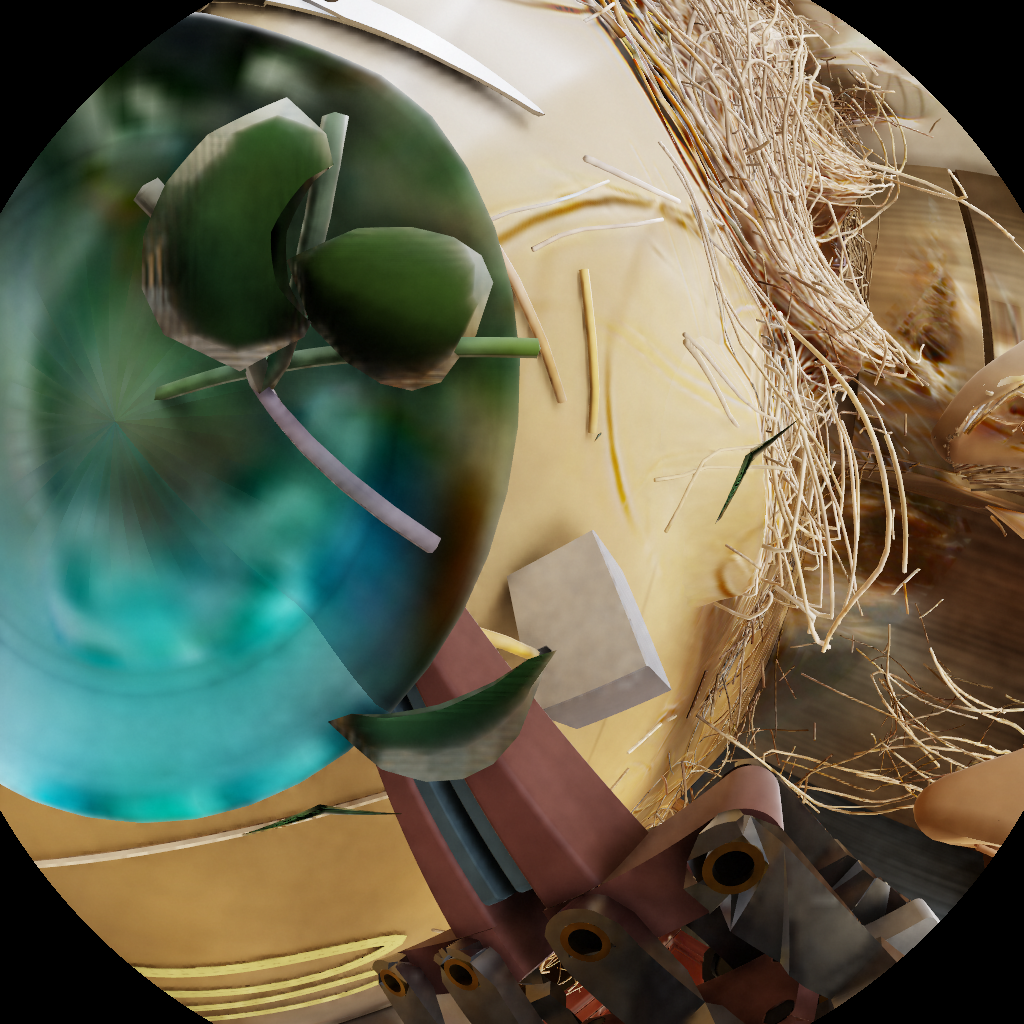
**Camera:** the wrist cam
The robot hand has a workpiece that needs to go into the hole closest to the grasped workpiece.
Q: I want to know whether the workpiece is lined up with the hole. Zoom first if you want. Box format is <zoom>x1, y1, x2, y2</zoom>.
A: <zoom>470, 580, 570, 680</zoom>
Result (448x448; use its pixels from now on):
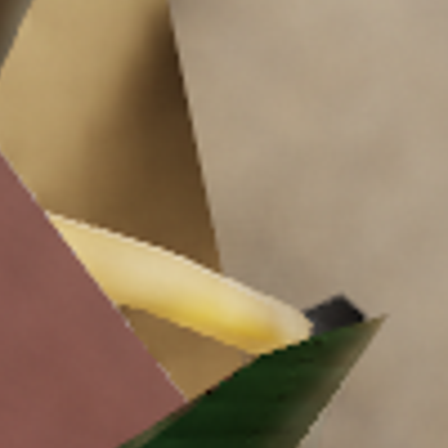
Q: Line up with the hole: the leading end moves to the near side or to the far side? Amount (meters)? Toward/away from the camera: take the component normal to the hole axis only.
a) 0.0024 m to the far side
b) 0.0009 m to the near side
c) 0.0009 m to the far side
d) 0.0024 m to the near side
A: d
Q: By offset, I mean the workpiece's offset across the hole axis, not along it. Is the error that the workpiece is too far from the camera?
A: Yes
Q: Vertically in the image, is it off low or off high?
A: Low
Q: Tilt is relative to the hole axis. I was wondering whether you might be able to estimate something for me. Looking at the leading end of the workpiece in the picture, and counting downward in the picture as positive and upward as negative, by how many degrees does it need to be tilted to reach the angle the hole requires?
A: +7°
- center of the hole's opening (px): (330, 334)
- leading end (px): (289, 336)
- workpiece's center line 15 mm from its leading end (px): (140, 276)
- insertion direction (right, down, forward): [0.53, 0.57, 0.63]
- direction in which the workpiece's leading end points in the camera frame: [0.63, 0.48, 0.61]
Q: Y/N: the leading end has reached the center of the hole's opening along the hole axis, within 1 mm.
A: yes
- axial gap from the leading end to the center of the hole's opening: 0.0004 m
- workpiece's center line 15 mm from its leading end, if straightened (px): (166, 257)
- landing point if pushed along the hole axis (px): (291, 338)
